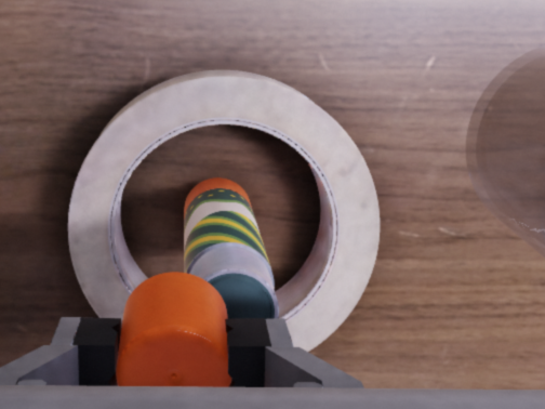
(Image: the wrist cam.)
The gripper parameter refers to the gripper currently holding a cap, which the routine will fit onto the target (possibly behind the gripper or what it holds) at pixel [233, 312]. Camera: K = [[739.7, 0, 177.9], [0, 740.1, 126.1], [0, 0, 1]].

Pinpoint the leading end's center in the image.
[175, 317]
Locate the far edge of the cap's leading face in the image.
[179, 361]
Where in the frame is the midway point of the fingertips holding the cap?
[173, 342]
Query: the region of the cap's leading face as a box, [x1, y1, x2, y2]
[123, 272, 227, 361]
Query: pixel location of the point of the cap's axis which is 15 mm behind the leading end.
[174, 353]
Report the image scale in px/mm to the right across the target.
3.8
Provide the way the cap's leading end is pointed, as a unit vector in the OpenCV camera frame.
[0.01, -0.31, 0.95]
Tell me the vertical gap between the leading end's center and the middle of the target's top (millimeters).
8 mm
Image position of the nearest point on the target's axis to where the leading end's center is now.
[235, 325]
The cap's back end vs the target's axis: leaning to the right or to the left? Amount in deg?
left, 0.7 deg
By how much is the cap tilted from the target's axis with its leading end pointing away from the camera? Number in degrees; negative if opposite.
-8.3
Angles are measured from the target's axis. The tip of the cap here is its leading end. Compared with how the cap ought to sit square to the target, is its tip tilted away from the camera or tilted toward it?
Toward it
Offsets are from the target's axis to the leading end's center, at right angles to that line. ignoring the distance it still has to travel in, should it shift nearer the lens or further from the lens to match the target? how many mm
further from the lens, 3 mm
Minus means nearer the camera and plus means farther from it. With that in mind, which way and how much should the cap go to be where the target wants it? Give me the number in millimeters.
+3 mm
